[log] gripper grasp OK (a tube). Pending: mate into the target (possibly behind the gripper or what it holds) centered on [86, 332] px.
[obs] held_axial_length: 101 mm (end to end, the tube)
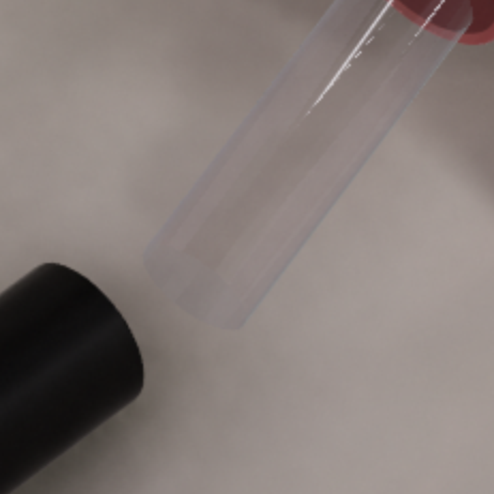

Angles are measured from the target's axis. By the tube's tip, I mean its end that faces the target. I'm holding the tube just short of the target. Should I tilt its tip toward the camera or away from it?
Toward the camera.
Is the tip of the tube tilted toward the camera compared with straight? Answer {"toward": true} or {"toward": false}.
{"toward": false}
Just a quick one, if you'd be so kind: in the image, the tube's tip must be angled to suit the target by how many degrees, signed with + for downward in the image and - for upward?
-14.6°
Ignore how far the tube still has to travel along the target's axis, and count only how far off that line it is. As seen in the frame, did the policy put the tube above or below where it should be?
Below
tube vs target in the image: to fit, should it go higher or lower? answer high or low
high
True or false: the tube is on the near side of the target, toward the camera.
True
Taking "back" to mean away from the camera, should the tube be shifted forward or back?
back
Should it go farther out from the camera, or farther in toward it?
Farther out from the camera, 3 mm.
